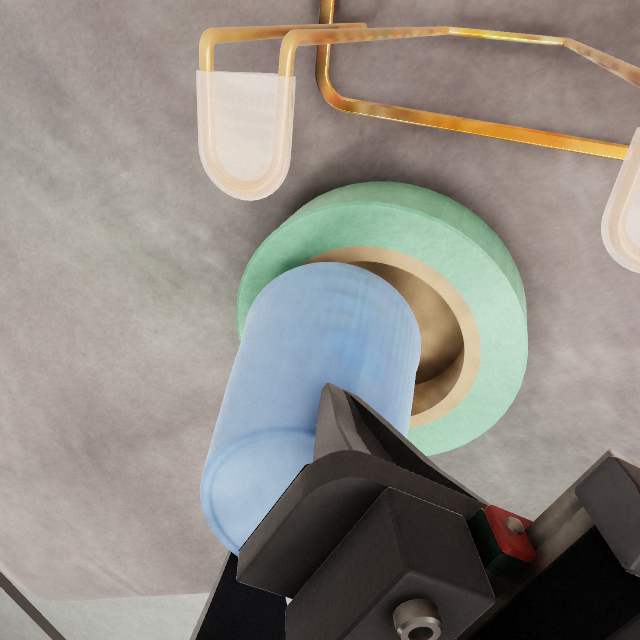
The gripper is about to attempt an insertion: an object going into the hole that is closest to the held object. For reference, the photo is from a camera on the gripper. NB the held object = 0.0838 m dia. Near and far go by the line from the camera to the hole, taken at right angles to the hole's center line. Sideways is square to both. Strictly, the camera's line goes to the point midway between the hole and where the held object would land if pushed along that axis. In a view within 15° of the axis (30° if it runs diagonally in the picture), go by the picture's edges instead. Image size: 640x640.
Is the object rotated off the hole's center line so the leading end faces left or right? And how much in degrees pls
left, 8°
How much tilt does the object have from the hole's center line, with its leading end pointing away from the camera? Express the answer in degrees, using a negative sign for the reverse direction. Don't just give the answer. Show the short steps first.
If it were straight, the object would be seen about 36° from end-on
It's seen about 26° from end-on
Its back end leans 36 - 26 = 10° closer to the camera, so its leading end points farther from the camera
Final answer: 10
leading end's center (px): (330, 346)
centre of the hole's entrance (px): (369, 346)
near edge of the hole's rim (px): (408, 272)
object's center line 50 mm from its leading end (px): (318, 403)
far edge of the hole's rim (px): (337, 407)
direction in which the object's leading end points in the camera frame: [0.12, -0.39, 0.91]
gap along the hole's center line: 10.0 mm
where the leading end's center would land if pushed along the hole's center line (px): (336, 336)
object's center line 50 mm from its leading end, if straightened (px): (294, 412)
